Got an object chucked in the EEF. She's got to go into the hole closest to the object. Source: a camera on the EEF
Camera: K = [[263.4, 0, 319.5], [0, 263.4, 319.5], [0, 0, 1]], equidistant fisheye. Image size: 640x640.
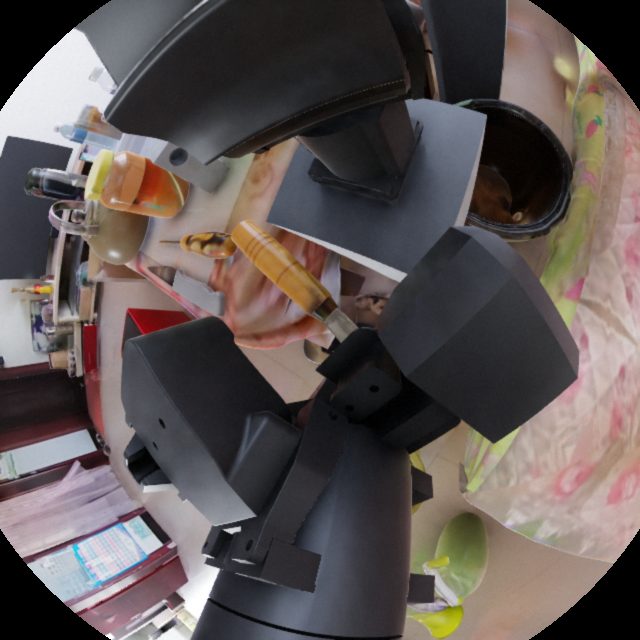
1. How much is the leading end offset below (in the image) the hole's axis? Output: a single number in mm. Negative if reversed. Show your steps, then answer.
Leading end at (242, 230), hole at (178, 156)
Gap along the axis ≈ 167.0 mm
Pushed straight in, it lands at (175, 156)
Its miss has a component of 2.0 px toward the top of the picture
Scale that way ≈ 0.7 px/mm
Offset = 2.0 / 0.7 = 2.9 mm
Answer: -2.9
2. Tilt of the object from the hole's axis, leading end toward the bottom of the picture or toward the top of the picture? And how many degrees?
up, 8 deg
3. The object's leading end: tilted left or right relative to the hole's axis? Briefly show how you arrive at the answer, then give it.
Leading end at (242, 230)
50 mm back along its center line: (286, 272)
If it were straight, that would be at (279, 272)
The difference has a component of 8.0 px right
At about 1.43 px/mm, that's 8.0 / 1.43 = 5.6 mm
Its tail end leans asin(5.6 / 50) = 6° that way, so its leading end points left
Answer: left
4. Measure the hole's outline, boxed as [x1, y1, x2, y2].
[169, 147, 188, 166]
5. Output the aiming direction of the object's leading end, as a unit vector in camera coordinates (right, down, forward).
[-0.71, -0.69, 0.11]
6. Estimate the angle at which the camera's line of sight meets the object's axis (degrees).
58 deg
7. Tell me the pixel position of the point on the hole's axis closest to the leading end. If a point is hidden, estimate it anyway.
(246, 231)
